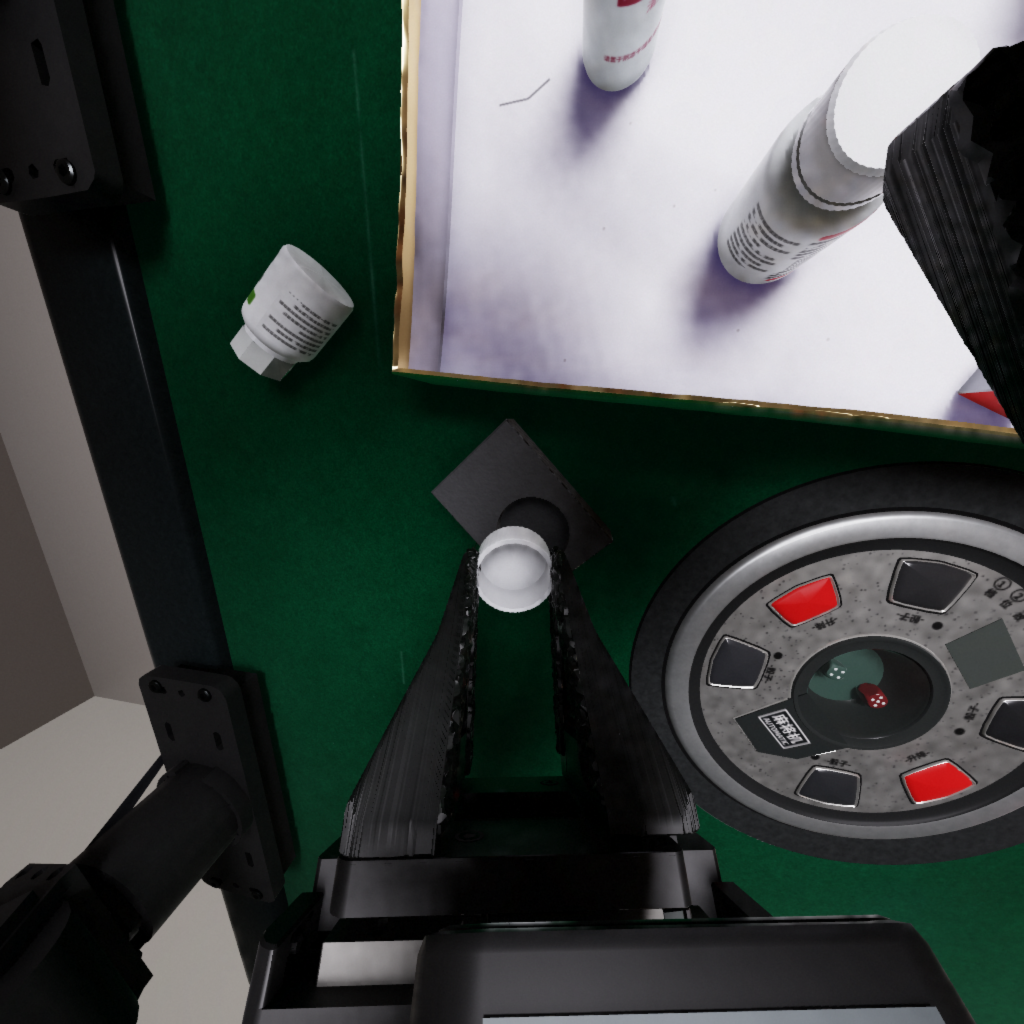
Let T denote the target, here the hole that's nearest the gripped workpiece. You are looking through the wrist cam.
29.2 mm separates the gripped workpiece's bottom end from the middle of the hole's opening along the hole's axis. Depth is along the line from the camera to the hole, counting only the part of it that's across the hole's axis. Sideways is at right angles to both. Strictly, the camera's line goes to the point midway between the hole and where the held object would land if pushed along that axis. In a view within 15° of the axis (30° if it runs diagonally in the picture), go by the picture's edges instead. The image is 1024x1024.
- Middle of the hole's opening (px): (532, 533)
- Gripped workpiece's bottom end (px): (513, 559)
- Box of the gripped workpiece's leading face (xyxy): [477, 525, 549, 591]
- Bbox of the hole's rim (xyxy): [496, 497, 569, 567]
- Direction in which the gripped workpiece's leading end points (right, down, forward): [0.00, -0.30, 0.95]
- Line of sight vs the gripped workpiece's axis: 25°
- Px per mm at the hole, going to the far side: 1.9
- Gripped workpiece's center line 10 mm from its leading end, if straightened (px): (509, 568)

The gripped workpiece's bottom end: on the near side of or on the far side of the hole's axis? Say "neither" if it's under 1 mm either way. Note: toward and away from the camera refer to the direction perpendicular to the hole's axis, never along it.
Far side

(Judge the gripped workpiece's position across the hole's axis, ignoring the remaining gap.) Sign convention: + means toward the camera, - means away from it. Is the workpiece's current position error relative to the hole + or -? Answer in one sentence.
The error is -.
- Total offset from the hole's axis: 4 mm
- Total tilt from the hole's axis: 11°
